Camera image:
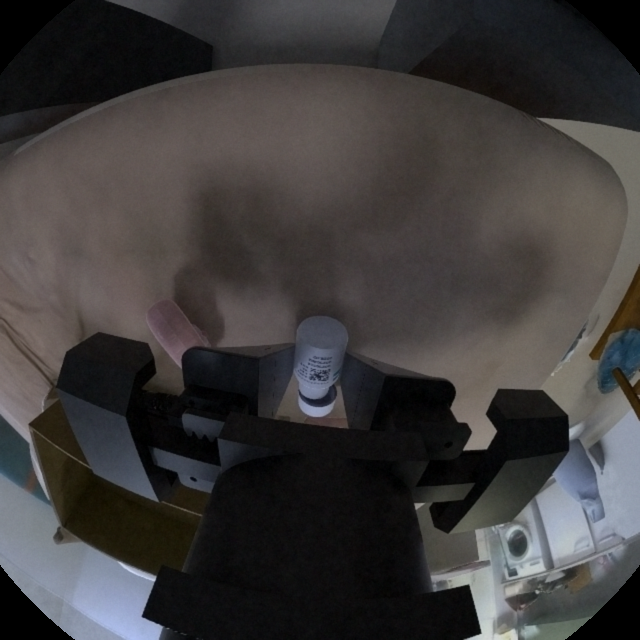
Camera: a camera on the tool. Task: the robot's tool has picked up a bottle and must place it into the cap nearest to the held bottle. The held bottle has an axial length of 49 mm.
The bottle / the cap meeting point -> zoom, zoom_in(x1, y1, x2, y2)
zoom_in(260, 290, 390, 420)
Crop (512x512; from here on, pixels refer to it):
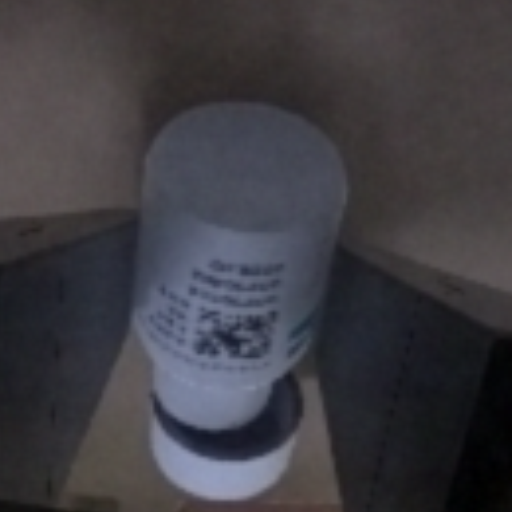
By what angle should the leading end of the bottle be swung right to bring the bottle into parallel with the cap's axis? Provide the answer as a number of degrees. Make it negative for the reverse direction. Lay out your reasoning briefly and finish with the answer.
Leading end at (211, 381)
30 mm back along its center line: (233, 256)
If it were straight, that would be at (229, 251)
The difference has a component of 4.4 px right
At about 7.05 px/mm, that's 4.4 / 7.05 = 0.6 mm
Its tail end leans asin(0.6 / 30) = 1° that way, so its leading end points left
Answer: 1
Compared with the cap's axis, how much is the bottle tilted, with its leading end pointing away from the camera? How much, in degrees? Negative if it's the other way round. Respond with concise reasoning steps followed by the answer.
Leading end at (211, 381)
30 mm back along its center line: (233, 256)
If it were straight, that would be at (229, 251)
The difference has a component of 3.5 px toward the camera
At about 4.96 px/mm, that's 3.5 / 4.96 = 0.7 mm
Its tail end leans asin(0.7 / 30) = 1° that way, so its leading end points away from the camera
Answer: 1
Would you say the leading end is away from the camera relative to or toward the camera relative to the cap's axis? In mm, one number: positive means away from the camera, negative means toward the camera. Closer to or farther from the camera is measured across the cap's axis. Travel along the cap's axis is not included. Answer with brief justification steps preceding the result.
Leading end at (211, 381), cap at (228, 398)
Gap along the axis ≈ 1.0 mm
Pushed straight in, it lands at (211, 385)
Its miss has a component of 10.6 px away from the camera
Scale that way ≈ 4.84 px/mm
Offset = 10.6 / 4.84 = 2.2 mm
Answer: 2.2
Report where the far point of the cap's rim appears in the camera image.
(234, 349)
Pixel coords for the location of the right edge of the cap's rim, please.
(293, 407)
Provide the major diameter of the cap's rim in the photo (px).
132 px
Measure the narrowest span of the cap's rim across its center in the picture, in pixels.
102 px
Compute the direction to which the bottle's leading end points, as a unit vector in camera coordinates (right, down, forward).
[-0.12, 0.77, 0.63]
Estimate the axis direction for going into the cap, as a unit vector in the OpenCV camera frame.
[-0.10, 0.78, 0.61]
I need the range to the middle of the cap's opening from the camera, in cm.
17.8 cm
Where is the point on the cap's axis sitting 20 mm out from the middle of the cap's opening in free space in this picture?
(240, 317)
